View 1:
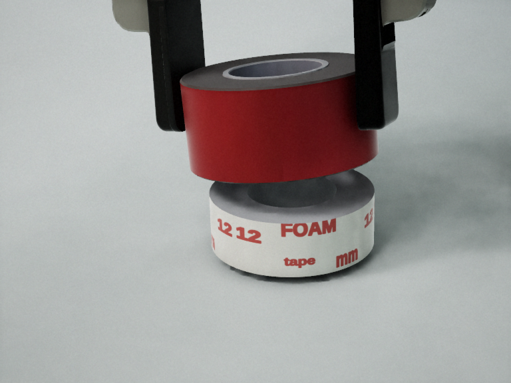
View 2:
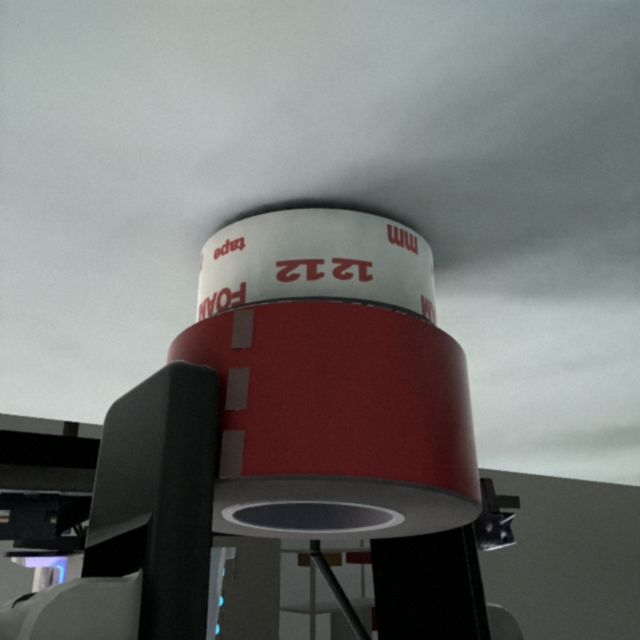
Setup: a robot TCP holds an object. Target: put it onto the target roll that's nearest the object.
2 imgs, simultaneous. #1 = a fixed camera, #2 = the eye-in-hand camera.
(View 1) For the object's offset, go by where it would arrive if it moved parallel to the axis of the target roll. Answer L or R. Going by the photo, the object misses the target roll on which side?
L
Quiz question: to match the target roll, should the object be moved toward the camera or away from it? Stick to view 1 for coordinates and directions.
Toward it
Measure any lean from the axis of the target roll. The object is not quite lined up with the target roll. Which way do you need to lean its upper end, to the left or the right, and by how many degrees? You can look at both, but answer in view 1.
To the right, 4°
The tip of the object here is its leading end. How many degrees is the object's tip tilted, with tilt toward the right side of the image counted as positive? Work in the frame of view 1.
4°
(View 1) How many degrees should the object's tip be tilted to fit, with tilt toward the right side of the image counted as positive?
-4°
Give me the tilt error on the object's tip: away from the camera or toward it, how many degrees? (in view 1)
Toward the camera, 7°
